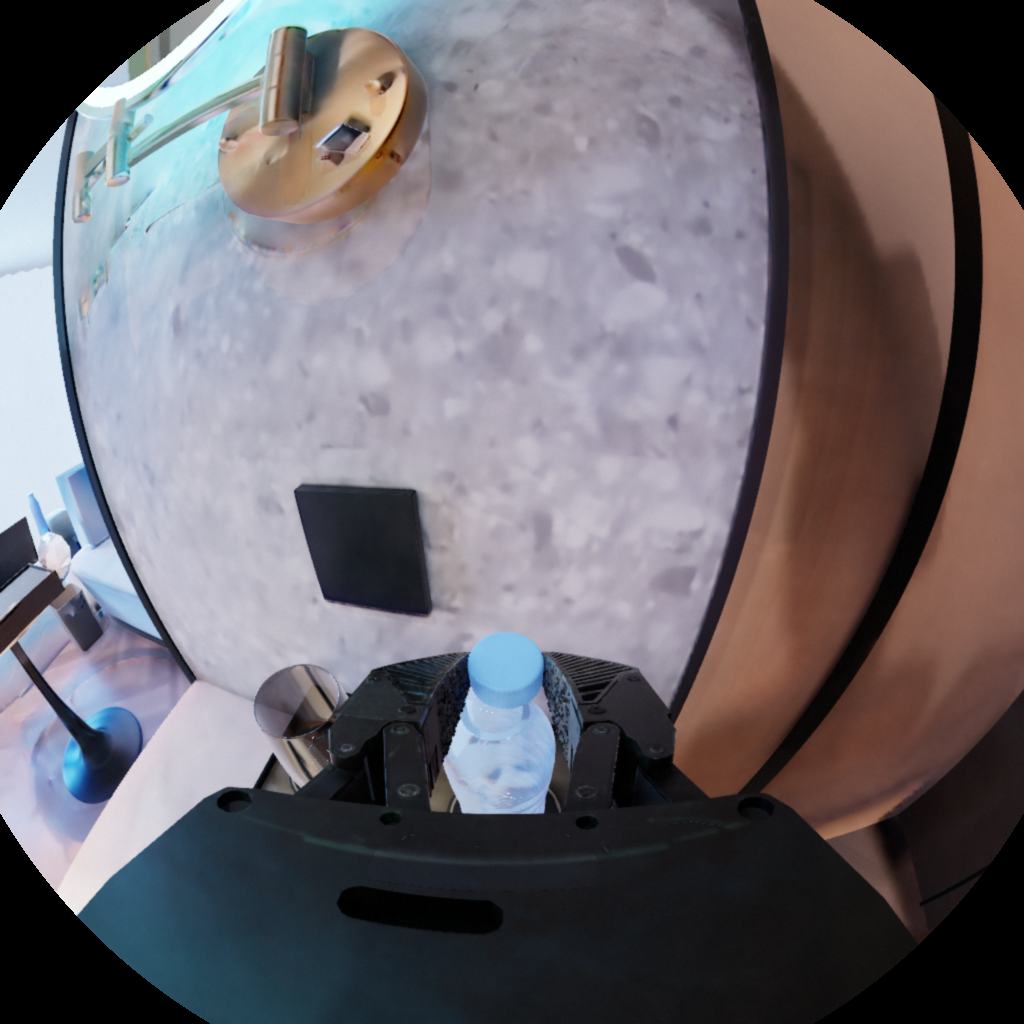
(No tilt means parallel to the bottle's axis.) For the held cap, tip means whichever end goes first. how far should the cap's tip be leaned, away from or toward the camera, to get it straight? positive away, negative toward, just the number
-6°
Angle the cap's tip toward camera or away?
toward
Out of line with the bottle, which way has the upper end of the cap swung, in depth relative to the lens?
Toward the lens
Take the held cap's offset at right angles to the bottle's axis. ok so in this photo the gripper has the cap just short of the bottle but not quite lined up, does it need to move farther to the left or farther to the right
farther to the left
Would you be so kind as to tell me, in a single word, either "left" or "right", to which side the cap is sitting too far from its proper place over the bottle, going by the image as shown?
right
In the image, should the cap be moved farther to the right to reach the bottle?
No
